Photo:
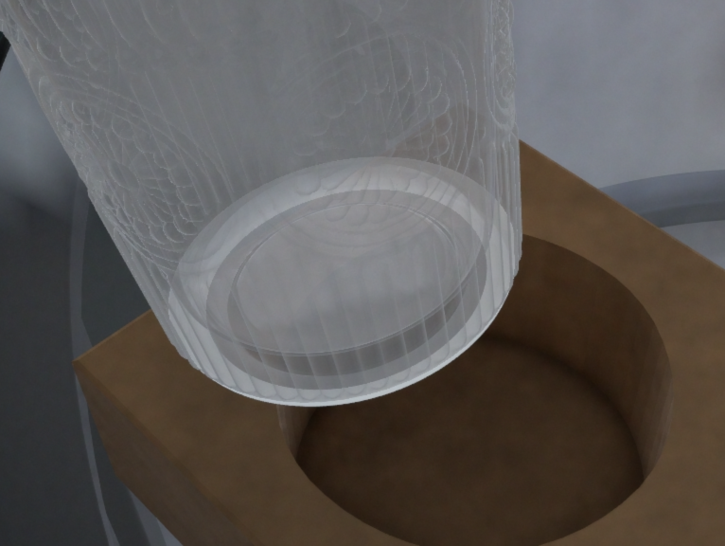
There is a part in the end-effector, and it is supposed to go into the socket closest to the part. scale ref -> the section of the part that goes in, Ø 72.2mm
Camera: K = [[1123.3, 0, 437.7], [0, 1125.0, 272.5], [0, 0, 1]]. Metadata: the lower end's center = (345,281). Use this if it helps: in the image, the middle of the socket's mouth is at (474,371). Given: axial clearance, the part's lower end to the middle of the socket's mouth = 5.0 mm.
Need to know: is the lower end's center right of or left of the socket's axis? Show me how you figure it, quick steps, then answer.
Lower end at (345,281), socket at (474,371)
Gap along the axis ≈ 5.0 mm
Pushed straight in, it lands at (346,297)
Its miss has a component of 125.9 px left
Scale that way ≈ 5.32 px/mm
Offset = 125.9 / 5.32 = 23.7 mm
=> left

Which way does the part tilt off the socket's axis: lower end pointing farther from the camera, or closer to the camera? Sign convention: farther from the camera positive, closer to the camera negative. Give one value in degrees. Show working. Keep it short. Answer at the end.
Lower end at (345,281)
50 mm back along its center line: (283,56)
If it were straight, that would be at (328,70)
The difference has a component of 19.3 px farther from the camera
At about 3.98 px/mm, that's 19.3 / 3.98 = 4.8 mm
Its top leans asin(4.8 / 50) = 6° that way, so its lower end points closer to the camera
=> -6

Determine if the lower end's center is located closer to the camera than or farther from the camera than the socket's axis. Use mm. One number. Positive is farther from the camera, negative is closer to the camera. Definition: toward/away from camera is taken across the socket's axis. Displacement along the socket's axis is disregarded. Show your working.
Lower end at (345,281), socket at (474,371)
Gap along the axis ≈ 5.0 mm
Pushed straight in, it lands at (346,297)
Its miss has a component of 76.0 px farther from the camera
Scale that way ≈ 4.18 px/mm
Offset = 76.0 / 4.18 = 18.2 mm
=> 18.2

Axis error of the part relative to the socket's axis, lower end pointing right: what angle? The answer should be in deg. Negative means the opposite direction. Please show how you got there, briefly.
Lower end at (345,281)
50 mm back along its center line: (283,56)
If it were straight, that would be at (328,70)
The difference has a component of 47.0 px left
At about 6.35 px/mm, that's 47.0 / 6.35 = 7.4 mm
Its top leans asin(7.4 / 50) = 9° that way, so its lower end points right
=> 9

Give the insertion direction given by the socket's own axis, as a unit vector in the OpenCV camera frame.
[-0.01, 0.66, 0.75]
